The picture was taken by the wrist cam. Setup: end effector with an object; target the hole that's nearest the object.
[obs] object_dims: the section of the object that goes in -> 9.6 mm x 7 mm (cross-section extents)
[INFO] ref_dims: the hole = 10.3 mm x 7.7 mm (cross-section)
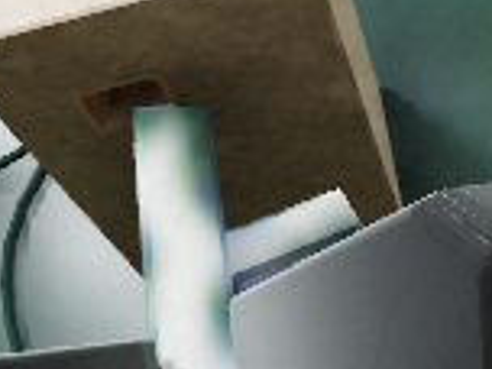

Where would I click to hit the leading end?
(171, 116)

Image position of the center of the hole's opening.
(127, 104)

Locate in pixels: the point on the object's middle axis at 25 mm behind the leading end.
(177, 308)

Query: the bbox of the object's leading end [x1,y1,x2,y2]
[133, 99, 210, 133]

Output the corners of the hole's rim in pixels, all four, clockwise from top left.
(77, 96), (154, 77), (175, 111), (102, 129)

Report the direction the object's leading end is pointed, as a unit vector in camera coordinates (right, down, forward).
[-0.06, -0.82, 0.57]

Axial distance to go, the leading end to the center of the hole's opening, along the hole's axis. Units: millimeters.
4.2 mm

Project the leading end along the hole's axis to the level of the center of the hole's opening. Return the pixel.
(170, 89)

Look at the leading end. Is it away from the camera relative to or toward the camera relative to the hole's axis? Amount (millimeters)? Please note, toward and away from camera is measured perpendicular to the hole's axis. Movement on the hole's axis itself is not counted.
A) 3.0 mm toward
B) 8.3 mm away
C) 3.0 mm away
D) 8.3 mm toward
A

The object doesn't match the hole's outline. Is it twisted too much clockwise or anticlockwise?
clockwise

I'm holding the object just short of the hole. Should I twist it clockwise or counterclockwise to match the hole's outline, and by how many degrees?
Counterclockwise, 22 degrees.
